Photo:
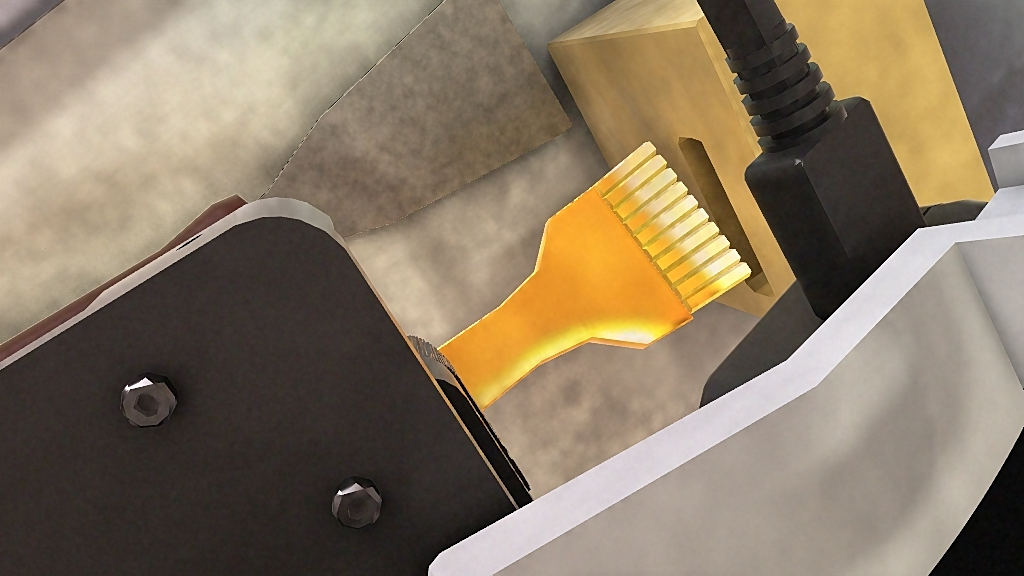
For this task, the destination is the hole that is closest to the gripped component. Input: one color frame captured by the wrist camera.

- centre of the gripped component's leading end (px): (695,209)
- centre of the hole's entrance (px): (726,218)
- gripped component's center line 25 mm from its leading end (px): (595,283)
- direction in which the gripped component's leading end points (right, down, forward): [0.79, -0.56, 0.25]
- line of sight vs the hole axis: 67°
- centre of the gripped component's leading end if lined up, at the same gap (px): (710,229)
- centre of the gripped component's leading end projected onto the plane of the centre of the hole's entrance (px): (711,199)
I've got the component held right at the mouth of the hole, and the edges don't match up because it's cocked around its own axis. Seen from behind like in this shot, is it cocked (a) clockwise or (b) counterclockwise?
b
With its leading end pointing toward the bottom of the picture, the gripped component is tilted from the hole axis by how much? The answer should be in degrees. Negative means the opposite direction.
-1
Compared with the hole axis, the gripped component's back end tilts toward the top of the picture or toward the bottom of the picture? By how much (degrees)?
1° down
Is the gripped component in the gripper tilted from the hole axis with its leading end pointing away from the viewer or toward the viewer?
away
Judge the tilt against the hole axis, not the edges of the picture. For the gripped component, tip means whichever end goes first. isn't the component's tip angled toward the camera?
no
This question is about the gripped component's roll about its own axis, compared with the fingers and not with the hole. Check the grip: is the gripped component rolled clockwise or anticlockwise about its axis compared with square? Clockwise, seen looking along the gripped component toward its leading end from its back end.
anticlockwise
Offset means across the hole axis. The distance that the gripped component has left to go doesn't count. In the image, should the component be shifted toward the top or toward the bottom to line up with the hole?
Toward the bottom
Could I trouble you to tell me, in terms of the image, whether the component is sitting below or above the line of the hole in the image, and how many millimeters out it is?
Above, 4.7 mm
